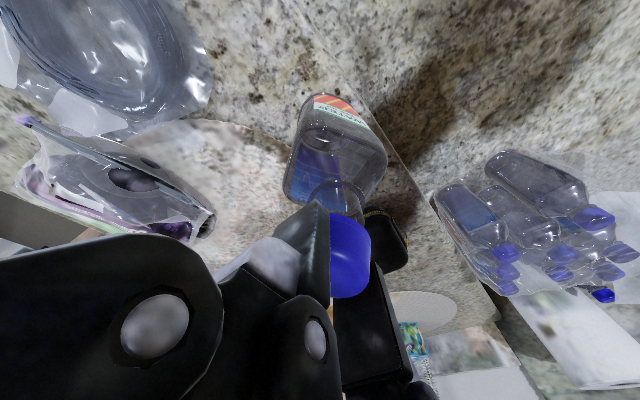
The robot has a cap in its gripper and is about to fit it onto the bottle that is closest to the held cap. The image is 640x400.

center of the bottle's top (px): (338, 225)
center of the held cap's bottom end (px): (333, 239)
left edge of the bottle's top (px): (312, 227)
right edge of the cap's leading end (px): (371, 243)
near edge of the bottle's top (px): (336, 204)
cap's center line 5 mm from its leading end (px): (331, 249)
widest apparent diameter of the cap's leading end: 73 px
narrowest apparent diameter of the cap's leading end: 48 px
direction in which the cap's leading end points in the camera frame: [0.23, -0.59, 0.77]
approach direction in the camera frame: [-0.01, -0.62, 0.78]
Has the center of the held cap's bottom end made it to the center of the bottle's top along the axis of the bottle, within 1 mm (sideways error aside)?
no
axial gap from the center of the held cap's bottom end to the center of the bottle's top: 11.4 mm
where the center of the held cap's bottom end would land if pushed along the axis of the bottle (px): (332, 220)
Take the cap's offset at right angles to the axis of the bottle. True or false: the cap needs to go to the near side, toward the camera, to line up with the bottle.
False
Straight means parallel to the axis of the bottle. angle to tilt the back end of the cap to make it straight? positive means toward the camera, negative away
-2°
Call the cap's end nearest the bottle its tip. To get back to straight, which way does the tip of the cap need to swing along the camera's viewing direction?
Toward the camera
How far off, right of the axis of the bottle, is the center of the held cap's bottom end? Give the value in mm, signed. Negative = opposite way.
-2.7
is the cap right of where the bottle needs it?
no
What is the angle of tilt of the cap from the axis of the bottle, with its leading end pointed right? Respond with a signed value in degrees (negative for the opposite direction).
14
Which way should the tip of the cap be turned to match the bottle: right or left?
Left
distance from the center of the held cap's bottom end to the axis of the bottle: 4.3 mm
